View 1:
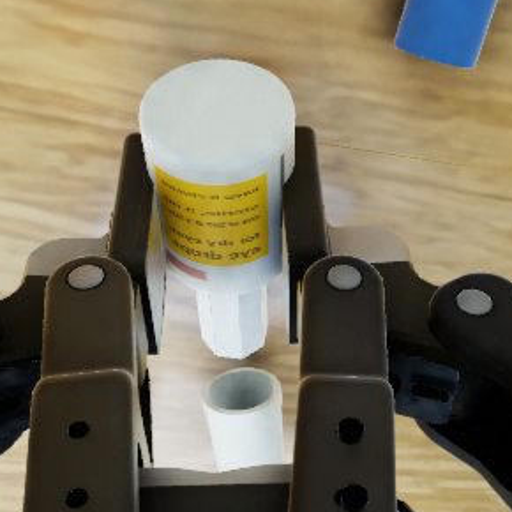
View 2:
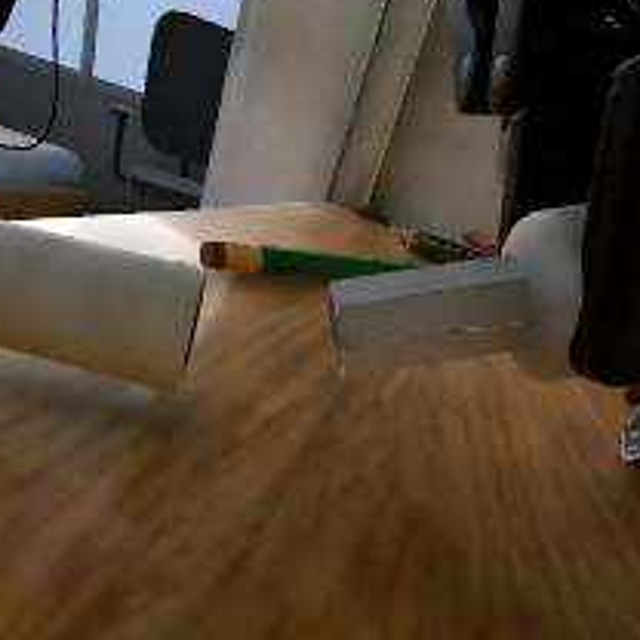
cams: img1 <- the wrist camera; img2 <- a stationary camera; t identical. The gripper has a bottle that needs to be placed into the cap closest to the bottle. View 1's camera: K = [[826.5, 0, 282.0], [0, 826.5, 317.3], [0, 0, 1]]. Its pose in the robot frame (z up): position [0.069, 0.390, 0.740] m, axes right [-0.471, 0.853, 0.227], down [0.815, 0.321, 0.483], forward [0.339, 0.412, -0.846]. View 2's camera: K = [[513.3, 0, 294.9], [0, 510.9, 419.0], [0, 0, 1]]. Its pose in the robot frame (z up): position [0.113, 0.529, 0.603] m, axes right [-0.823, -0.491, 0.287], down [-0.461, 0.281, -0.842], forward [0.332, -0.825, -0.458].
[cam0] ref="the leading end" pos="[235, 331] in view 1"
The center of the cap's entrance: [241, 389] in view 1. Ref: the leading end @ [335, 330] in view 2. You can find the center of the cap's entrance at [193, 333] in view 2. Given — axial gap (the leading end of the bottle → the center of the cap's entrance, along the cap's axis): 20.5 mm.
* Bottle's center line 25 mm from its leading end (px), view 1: [229, 261]
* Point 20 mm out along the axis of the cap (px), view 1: [231, 320]
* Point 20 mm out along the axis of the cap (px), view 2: [320, 365]
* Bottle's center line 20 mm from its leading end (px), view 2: [466, 311]
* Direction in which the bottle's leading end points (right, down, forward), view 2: [-0.99, 0.15, 0.01]
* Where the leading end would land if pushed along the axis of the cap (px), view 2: [201, 294]
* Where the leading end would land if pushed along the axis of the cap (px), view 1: [244, 404]
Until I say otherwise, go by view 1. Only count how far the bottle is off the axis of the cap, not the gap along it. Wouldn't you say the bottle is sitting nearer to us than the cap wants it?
Yes
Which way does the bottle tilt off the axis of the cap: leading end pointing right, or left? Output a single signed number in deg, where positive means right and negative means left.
-2
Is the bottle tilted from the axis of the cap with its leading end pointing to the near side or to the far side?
Far side
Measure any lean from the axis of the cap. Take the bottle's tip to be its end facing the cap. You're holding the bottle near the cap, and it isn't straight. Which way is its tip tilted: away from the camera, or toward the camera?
away
